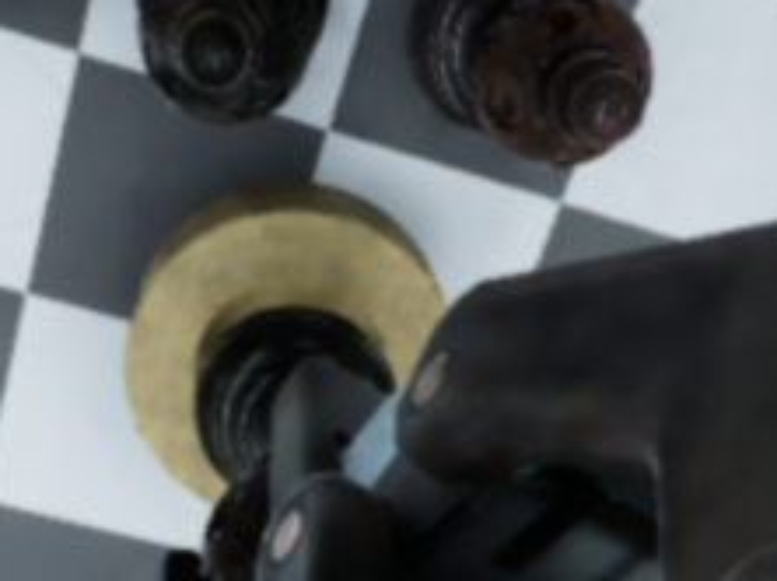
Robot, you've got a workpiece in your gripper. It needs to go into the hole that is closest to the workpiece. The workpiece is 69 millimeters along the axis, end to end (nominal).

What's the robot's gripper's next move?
Move the workpiece 2.5 mm further from the camera. Then push it straight in.

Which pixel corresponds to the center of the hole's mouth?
[293, 376]

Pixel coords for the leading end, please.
[297, 398]

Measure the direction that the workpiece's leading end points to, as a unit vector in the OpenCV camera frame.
[-0.03, -0.42, 0.91]

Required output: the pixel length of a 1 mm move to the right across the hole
6.5

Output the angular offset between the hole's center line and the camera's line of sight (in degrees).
21.3°

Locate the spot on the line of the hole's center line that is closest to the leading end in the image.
[295, 415]

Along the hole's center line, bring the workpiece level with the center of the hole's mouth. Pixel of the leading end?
[294, 360]

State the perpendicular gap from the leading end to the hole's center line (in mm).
2.6 mm
